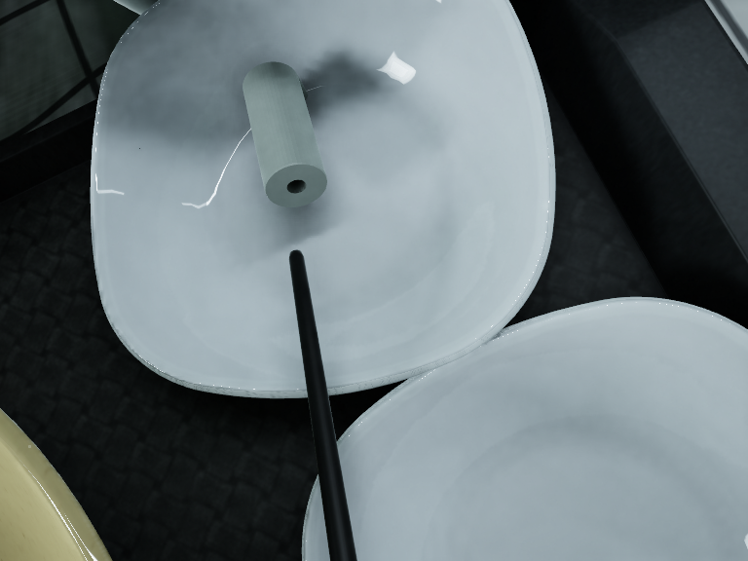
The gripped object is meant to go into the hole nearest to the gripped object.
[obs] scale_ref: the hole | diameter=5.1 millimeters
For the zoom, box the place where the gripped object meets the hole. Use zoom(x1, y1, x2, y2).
zoom(120, 110, 360, 350)
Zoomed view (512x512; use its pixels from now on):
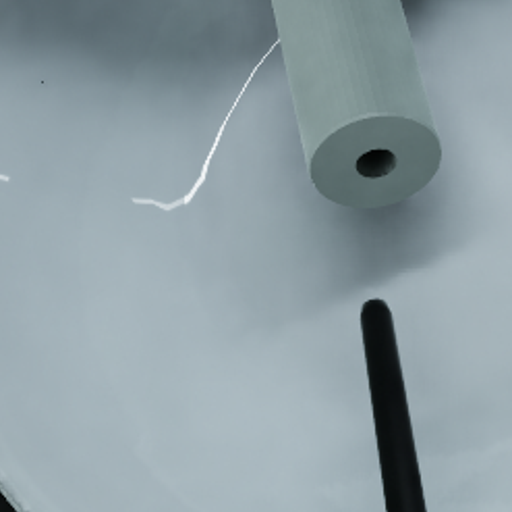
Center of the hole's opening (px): [376, 163]
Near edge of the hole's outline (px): [373, 149]
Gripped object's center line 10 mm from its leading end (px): [385, 377]
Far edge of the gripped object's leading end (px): [376, 311]
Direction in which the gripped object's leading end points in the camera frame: [-0.19, -0.85, 0.50]
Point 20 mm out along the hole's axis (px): [408, 291]
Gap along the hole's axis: 20.7 mm
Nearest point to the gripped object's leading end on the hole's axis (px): [409, 295]
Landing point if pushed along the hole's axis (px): [343, 169]

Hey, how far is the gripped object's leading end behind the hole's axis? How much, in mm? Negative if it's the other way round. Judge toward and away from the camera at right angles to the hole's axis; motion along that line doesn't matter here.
-0.3

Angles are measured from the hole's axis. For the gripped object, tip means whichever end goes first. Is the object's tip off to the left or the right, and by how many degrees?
The right, 4°

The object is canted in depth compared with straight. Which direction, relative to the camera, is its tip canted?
Toward the camera
